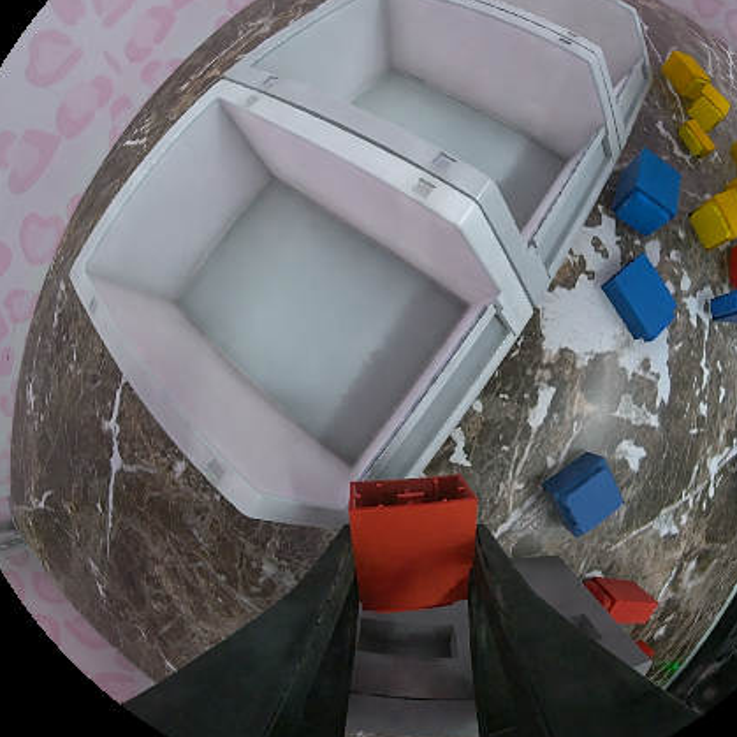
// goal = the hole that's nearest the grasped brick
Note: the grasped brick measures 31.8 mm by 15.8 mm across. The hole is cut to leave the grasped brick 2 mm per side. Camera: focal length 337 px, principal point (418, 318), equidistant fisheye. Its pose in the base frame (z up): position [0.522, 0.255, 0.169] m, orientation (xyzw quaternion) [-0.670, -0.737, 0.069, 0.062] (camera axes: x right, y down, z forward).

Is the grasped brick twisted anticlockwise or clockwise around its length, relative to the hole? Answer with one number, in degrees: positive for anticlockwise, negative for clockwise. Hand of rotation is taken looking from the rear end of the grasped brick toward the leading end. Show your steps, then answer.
Across its leading end, its midline runs from (371, 602) to (454, 593)
Matched to the hole, that would run from (371, 598) to (456, 598)
So it's rolled about 10° anticlockwise
So: 10
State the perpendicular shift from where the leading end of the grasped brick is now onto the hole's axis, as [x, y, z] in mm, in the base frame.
[0.0, -0.4, -5.7]
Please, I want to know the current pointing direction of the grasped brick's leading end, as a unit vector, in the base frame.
[0.98, 0.11, -0.19]
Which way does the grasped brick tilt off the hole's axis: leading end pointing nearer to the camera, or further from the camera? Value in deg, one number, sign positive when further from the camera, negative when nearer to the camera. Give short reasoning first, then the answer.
Leading end at (413, 599)
30 mm back along its center line: (411, 530)
If it were straight, that would be at (423, 521)
The difference has a component of 8.0 px nearer to the camera
At about 1.39 px/mm, that's 8.0 / 1.39 = 5.8 mm
Its rear end leans asin(5.8 / 30) = 11° that way, so its leading end points further from the camera
So: 11
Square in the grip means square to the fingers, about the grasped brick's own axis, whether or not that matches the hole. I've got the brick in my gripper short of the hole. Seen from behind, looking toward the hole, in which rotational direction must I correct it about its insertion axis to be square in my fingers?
Clockwise
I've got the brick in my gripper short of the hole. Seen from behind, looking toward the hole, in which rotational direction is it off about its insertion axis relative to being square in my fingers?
Counter-clockwise
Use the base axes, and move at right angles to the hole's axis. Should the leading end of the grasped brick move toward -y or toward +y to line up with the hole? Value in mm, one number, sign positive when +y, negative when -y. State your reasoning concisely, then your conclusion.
Move to the right ≈ -0.7 mm, along [0.00, 1.00, 0.05]
Move further from the camera ≈ 5.7 mm, along [0.00, 0.05, -1.00]
y: -0.7 × 1.0 + 5.7 × 0.05 = -0.4 mm
So: -0.4
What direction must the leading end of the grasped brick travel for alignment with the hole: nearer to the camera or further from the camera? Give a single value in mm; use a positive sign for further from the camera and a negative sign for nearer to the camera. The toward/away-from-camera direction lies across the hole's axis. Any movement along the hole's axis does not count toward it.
5.7
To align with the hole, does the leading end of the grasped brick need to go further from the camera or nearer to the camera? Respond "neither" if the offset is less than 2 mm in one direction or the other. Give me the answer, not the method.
further
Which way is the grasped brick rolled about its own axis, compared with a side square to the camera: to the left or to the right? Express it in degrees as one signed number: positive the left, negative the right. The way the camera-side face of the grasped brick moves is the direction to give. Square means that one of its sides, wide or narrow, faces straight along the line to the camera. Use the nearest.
-7
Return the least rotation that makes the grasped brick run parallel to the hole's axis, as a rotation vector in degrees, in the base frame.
[0, -11, -6]
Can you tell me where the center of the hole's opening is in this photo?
(406, 638)
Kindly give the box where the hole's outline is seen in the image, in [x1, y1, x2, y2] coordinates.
[351, 617, 459, 658]
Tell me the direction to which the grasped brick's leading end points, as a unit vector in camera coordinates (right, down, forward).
[0.01, 1.00, 0.00]
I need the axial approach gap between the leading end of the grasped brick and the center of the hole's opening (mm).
24.8
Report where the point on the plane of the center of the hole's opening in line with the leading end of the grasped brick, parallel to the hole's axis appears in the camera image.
(407, 648)
